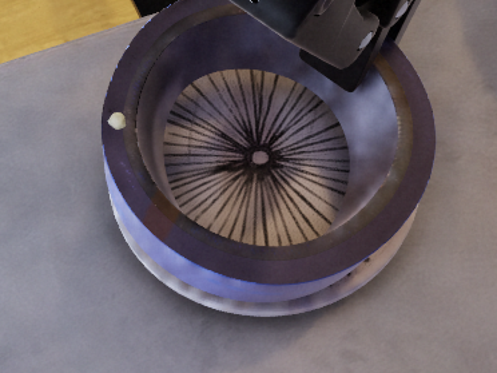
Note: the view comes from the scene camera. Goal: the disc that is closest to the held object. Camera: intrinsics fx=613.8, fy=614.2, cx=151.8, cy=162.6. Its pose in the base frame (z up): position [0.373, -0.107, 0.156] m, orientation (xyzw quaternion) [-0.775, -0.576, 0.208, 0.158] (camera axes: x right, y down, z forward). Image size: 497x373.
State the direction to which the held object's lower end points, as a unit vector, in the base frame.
[-0.15, -0.06, -0.99]
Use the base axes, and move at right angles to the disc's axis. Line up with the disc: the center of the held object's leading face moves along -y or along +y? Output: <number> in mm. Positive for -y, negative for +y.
-2.8
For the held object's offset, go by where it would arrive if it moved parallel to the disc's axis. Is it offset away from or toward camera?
Toward
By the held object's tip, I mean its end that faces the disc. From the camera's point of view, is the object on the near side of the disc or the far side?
The near side.
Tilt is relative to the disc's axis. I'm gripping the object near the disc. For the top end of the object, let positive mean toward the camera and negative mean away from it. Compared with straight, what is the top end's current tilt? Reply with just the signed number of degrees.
7
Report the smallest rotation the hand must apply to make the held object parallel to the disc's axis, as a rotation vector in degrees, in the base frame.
[4, -9, 0]
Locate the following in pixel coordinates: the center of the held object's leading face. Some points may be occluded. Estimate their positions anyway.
(251, 150)
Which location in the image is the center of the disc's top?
(258, 158)
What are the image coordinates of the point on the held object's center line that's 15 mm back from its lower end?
(256, 130)
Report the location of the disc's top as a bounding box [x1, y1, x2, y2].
[108, 38, 420, 310]
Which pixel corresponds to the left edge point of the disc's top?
(107, 157)
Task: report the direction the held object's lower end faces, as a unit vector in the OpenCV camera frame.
[0.04, 0.37, 0.93]
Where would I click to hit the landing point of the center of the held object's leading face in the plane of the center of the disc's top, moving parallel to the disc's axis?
(251, 162)
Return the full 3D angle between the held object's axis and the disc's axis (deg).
9
